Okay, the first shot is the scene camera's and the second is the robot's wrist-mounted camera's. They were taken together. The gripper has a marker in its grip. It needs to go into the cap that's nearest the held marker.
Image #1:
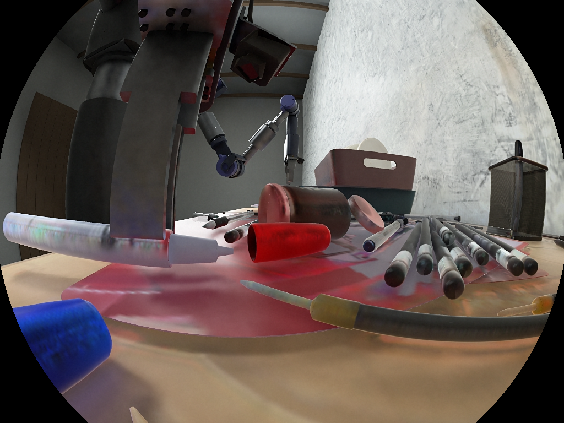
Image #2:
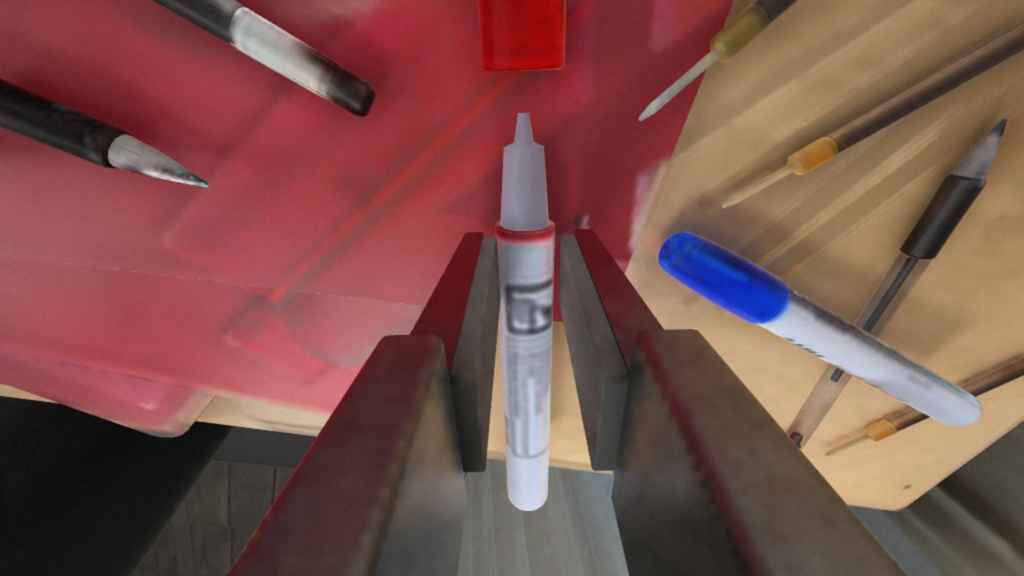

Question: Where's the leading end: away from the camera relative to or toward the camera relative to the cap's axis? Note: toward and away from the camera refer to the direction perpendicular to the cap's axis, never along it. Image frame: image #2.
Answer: Away
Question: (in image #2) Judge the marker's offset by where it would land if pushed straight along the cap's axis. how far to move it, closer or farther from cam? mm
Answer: closer, 3 mm
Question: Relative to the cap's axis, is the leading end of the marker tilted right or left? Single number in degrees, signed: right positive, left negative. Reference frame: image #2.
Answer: 1.1
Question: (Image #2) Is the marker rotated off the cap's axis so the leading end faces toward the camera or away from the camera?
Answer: Away
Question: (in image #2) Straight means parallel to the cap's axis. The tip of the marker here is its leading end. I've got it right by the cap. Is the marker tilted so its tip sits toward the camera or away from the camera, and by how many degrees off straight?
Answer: Tip away from the camera, 4.7°
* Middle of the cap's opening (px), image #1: (251, 243)
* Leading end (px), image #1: (233, 251)
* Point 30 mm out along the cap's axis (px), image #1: (176, 246)
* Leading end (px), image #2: (523, 112)
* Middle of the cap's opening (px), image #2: (523, 70)
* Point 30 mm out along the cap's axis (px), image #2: (525, 217)
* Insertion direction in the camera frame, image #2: [-0.04, -0.86, -0.51]
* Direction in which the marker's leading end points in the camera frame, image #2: [-0.01, -0.90, -0.43]
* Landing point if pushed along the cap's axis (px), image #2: (522, 70)
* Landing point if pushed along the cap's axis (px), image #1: (252, 250)
